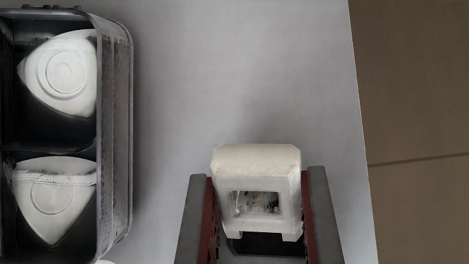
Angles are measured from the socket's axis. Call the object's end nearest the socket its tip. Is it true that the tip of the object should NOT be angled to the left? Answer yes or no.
no
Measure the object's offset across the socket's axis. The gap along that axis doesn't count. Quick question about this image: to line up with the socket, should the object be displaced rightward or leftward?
It should be displaced rightward.
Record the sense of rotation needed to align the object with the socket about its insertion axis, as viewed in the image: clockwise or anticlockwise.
anticlockwise
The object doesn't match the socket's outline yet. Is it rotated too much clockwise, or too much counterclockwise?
It's rotated too much clockwise.
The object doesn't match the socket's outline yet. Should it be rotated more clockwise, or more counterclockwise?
It should be rotated more counterclockwise.
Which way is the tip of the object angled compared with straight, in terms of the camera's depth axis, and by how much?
Away from the camera, 5°
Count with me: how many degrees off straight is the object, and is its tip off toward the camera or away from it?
5 degrees, away from the camera.
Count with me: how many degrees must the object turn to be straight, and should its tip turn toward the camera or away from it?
5 degrees, toward the camera.
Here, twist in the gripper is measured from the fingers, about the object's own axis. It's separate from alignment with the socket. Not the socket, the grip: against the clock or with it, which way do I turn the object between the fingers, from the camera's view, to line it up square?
against
